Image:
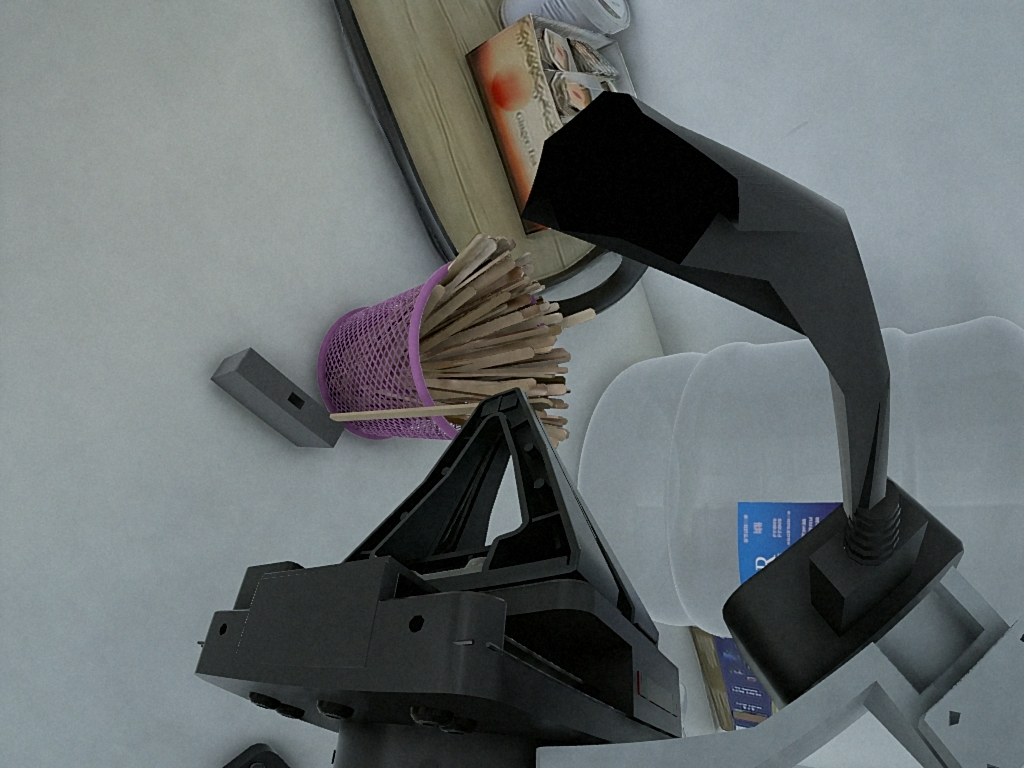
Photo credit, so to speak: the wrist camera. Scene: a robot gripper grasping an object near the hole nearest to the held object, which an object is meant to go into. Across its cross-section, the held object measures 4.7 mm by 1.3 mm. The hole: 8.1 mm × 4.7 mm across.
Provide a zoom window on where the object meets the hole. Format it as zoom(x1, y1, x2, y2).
zoom(260, 350, 400, 490)
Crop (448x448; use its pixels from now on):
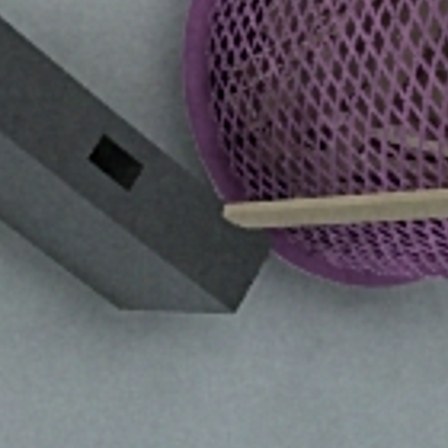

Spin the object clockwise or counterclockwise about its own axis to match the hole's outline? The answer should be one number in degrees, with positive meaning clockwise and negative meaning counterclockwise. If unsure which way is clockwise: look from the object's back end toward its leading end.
10

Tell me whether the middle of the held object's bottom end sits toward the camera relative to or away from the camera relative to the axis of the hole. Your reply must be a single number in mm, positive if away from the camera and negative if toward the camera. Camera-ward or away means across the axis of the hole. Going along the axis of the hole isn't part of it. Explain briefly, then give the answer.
Leading end at (231, 216), hole at (116, 162)
Gap along the axis ≈ 23.5 mm
Pushed straight in, it lands at (157, 221)
Its miss has a component of 35.7 px away from the camera
Scale that way ≈ 6.14 px/mm
Offset = 35.7 / 6.14 = 5.8 mm
Final answer: 5.8

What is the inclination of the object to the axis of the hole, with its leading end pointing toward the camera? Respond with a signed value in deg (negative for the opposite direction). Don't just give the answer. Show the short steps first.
If it were straight, the object would be seen about 28° from end-on
It's seen about 35° from end-on
Its back end leans 35 - 28 = 7° away from the camera, so its leading end points toward the camera
Final answer: 7
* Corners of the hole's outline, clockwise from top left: (103, 133), (144, 166), (128, 192), (87, 159)
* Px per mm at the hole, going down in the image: 7.0
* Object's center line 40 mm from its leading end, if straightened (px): (391, 206)
